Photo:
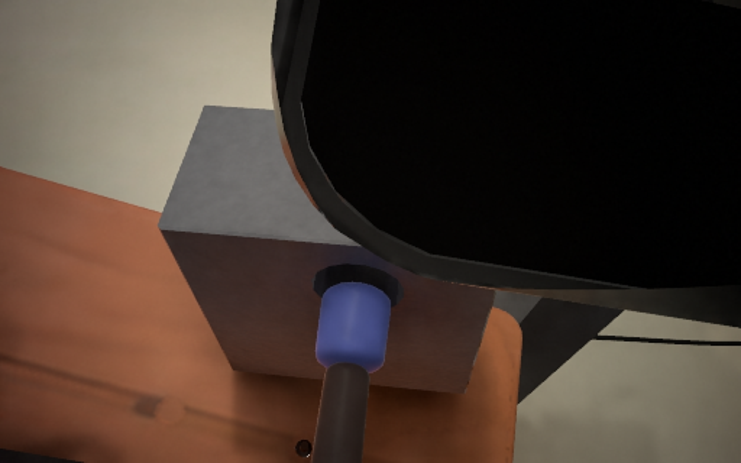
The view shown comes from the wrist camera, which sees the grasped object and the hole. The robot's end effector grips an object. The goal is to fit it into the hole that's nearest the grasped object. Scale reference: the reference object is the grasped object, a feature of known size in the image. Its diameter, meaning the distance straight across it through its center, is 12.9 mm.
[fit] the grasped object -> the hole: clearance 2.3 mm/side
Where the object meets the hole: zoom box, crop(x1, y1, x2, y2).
crop(190, 163, 490, 463)
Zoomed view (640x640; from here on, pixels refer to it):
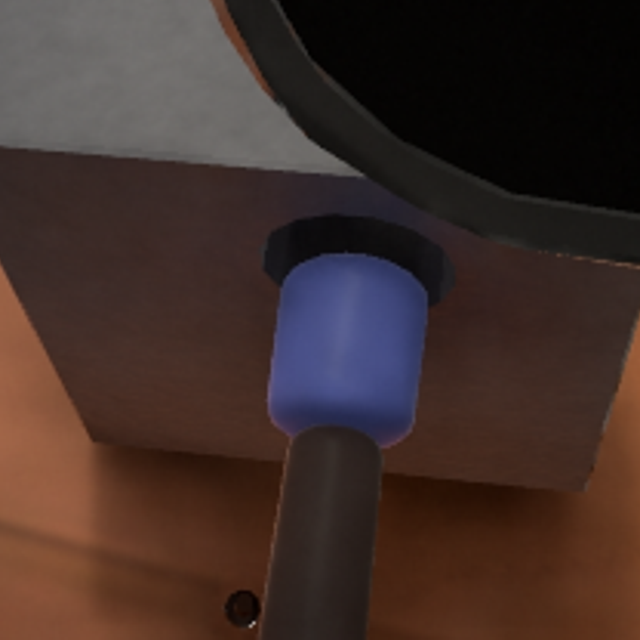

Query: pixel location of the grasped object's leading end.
(358, 274)

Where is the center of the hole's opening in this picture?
(357, 268)

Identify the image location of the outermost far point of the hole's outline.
(351, 314)

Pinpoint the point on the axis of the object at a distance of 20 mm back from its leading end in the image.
(329, 499)

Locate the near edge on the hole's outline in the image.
(365, 216)

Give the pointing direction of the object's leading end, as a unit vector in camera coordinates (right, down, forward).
[0.10, -0.86, 0.51]

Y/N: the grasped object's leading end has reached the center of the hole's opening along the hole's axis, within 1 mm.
Yes

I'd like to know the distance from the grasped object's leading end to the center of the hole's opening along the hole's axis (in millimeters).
0.3

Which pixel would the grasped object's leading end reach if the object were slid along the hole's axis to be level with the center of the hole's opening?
(358, 271)

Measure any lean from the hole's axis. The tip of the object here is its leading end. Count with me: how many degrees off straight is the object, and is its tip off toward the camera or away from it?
5 degrees, toward the camera.

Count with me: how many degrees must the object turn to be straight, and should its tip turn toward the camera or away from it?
5 degrees, away from the camera.

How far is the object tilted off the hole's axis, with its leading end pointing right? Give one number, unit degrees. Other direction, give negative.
-1
